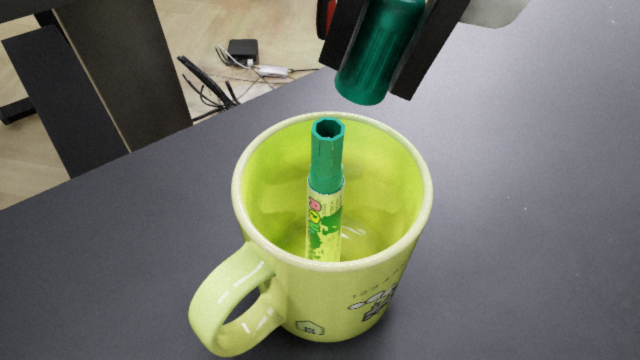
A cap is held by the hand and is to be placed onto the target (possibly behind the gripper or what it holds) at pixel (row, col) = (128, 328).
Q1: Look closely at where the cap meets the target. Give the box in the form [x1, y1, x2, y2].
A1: [220, 0, 490, 270]
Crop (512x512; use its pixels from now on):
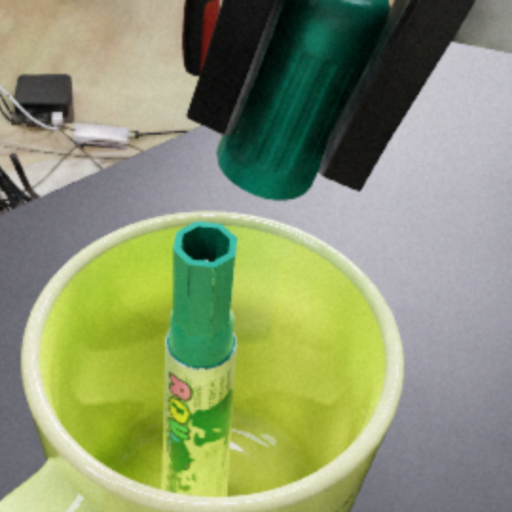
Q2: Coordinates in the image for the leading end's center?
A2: [264, 164]
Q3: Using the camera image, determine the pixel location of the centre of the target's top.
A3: [205, 243]
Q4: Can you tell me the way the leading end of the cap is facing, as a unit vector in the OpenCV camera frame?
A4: [-0.25, 0.56, 0.79]
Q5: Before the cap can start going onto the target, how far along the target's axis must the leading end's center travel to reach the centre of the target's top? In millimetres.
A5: 23 mm
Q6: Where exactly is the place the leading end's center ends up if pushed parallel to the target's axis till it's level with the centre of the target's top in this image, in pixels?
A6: [253, 260]
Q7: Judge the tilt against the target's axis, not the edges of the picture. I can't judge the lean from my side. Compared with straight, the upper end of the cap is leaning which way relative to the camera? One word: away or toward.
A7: toward
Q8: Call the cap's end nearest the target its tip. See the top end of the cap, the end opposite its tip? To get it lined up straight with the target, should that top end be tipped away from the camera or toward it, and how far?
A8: Away from the camera, 2 degrees.
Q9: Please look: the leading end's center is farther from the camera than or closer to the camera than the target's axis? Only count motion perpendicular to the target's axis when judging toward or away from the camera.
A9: closer
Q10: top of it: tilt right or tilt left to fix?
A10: left
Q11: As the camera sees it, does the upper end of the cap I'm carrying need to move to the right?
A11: No
